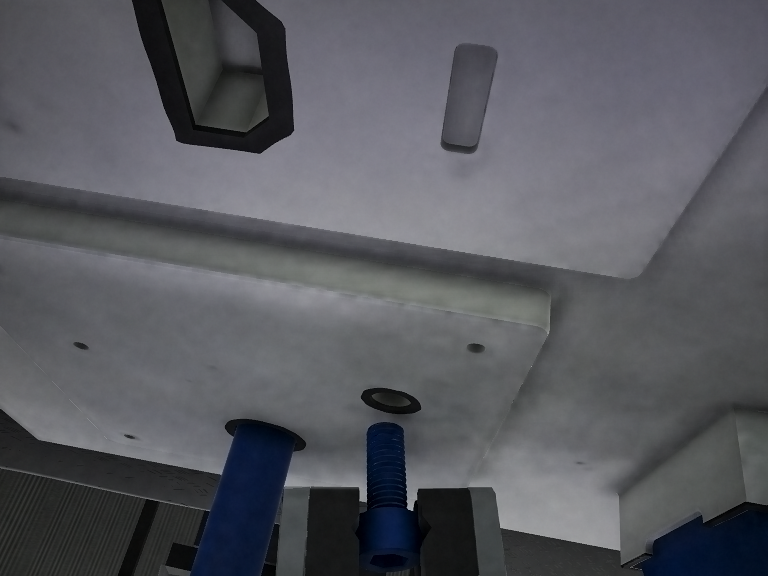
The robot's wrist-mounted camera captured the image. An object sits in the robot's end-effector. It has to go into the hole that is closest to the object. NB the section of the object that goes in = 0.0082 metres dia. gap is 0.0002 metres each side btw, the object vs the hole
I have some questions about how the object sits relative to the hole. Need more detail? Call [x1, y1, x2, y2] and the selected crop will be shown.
[250, 356, 470, 576]
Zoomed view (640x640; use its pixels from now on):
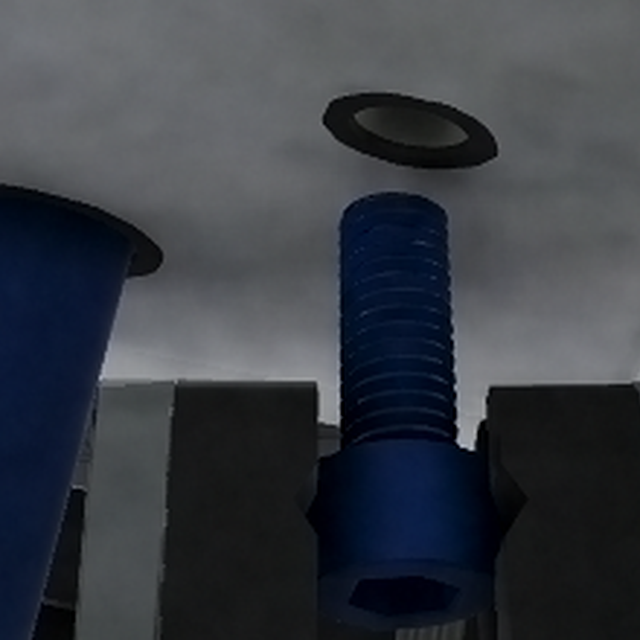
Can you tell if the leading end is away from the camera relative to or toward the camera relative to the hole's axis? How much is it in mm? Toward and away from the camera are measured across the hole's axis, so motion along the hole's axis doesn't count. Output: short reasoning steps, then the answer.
Leading end at [393, 217], hole at [409, 133]
Gap along the axis ≈ 3.6 mm
Pushed straight in, it lands at [401, 172]
Its miss has a component of 40.1 px away from the camera
Scale that way ≈ 5.21 px/mm
Offset = 40.1 / 5.21 = 7.7 mm
Answer: Away, 7.7 mm
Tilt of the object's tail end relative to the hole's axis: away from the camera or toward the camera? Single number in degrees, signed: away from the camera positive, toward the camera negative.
-10
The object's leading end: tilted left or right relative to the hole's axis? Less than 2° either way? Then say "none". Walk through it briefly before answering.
Leading end at [393, 217]
20 mm back along its center line: [400, 477]
If it were straight, that would be at [343, 489]
The difference has a component of 53.3 px right
At about 14.59 px/mm, that's 53.3 / 14.59 = 3.7 mm
Its tail end leans asin(3.7 / 20) = 11° that way, so its leading end points left
Answer: Left
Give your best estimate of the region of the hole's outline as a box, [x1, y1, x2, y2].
[350, 106, 468, 158]
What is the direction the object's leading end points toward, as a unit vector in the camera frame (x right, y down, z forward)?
[-0.02, -0.73, 0.68]
